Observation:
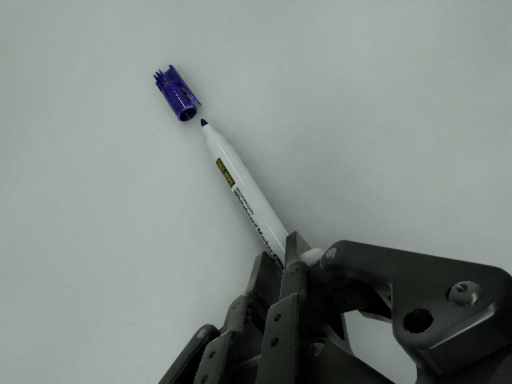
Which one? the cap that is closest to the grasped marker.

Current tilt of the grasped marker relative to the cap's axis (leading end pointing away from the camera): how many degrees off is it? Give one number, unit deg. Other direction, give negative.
3

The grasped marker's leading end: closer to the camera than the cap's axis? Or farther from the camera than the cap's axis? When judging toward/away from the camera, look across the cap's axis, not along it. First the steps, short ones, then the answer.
Leading end at [201, 119], cap at [187, 114]
Gap along the axis ≈ 12.5 mm
Pushed straight in, it lands at [192, 105]
Its miss has a component of 5.2 px closer to the camera
Scale that way ≈ 0.82 px/mm
Offset = 5.2 / 0.82 = 6.3 mm
So: closer
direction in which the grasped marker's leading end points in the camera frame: [-0.52, -0.81, 0.26]
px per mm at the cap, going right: 1.4
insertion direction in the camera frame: [-0.54, -0.81, 0.20]
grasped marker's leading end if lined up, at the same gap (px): [196, 128]
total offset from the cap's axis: 8.8 mm
